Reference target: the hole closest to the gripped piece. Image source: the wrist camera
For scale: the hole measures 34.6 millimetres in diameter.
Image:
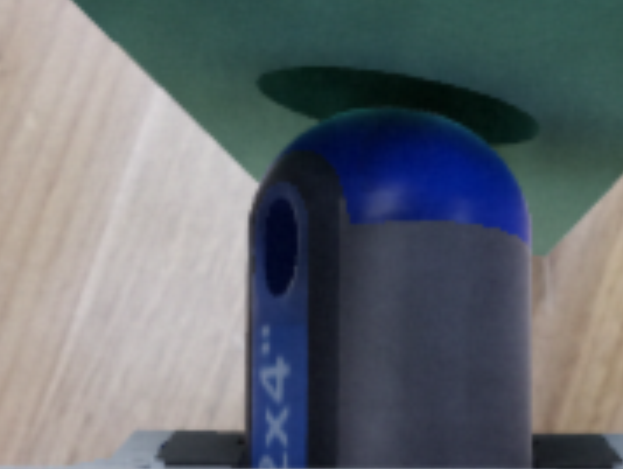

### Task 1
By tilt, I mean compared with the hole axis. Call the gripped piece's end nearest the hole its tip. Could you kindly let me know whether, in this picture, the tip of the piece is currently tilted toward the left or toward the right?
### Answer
The tip is tilted toward the left.
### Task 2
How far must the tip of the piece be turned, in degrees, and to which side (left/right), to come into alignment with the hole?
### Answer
8.7 degrees, right
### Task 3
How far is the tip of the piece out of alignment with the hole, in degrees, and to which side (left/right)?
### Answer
8.7 degrees, left
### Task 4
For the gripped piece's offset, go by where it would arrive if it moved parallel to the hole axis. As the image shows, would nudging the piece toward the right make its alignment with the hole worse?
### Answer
No
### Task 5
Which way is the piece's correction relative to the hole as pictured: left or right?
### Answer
Right
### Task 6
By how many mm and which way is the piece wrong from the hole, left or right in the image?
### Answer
1 mm left
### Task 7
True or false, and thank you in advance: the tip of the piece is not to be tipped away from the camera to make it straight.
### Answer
True
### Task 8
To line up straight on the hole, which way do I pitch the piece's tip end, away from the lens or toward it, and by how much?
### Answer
Toward the lens, 7.7°
